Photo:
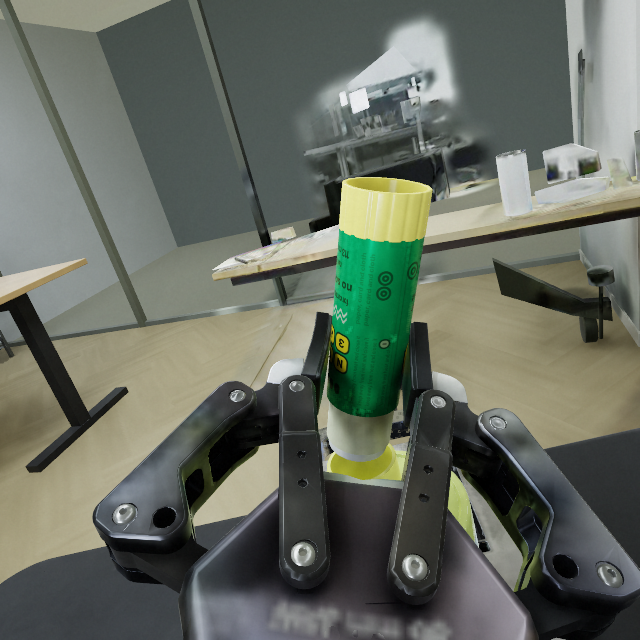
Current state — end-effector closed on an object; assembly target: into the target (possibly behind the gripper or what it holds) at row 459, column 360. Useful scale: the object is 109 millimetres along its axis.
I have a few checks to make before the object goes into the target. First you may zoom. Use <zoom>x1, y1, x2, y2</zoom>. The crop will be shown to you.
<zoom>160, 220, 480, 540</zoom>
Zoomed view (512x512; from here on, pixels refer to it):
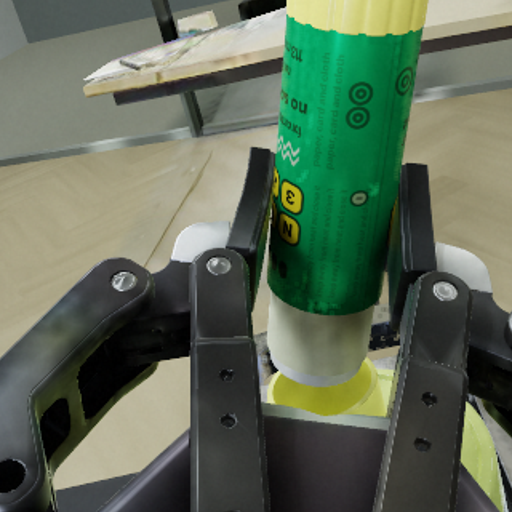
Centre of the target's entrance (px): (321, 383)
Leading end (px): (315, 356)
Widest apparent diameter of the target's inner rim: 101 px
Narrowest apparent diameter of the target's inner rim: 64 px
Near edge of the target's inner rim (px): (330, 416)
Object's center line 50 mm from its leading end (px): (334, 193)
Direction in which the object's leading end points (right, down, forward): [-0.06, 0.90, 0.43]
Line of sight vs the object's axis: 50.8 degrees
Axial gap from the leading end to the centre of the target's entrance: 8.7 mm
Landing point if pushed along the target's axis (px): (322, 382)

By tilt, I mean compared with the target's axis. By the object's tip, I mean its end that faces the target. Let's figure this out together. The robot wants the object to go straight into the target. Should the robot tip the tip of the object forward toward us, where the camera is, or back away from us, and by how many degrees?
Forward toward us, 5.6 degrees.

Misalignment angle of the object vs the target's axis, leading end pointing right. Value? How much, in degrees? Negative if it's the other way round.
-17.7
